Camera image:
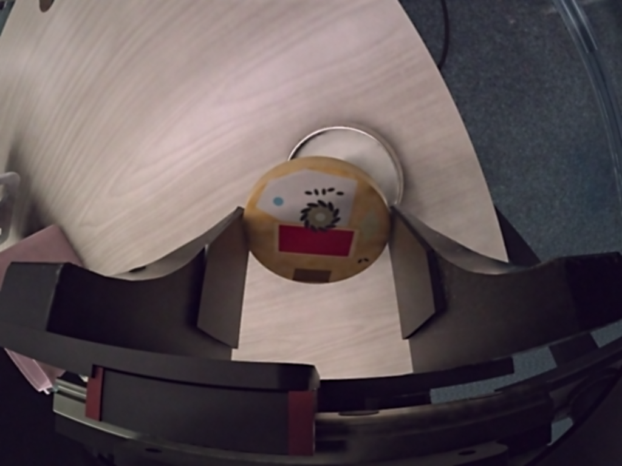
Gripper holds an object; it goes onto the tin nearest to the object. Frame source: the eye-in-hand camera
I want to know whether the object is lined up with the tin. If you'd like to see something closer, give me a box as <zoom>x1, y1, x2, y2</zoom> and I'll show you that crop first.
<zoom>190, 80, 430, 320</zoom>
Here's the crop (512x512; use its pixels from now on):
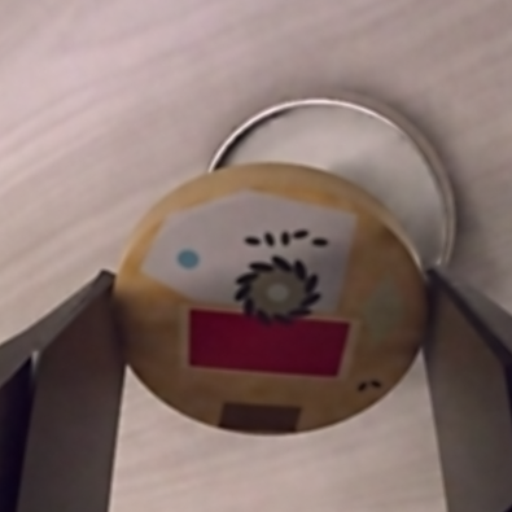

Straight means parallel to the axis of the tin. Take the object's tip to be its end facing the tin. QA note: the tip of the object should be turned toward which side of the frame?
Right

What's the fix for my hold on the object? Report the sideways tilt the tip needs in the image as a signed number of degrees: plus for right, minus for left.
13°

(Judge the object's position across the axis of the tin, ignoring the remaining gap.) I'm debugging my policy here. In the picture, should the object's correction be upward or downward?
Upward

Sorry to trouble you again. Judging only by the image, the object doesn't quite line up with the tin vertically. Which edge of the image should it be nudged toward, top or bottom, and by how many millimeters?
Top, 11.2 mm

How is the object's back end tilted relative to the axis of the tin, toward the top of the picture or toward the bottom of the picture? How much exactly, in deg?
Down, 14 degrees
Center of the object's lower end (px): (269, 303)
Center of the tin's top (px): (319, 227)
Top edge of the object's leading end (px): (270, 161)
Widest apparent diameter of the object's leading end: 307 px
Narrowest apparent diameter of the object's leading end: 249 px
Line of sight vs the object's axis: 37 degrees
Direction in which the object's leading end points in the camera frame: [0.02, -0.62, 0.78]
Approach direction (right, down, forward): [0.26, -0.40, 0.88]
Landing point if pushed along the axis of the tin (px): (294, 266)
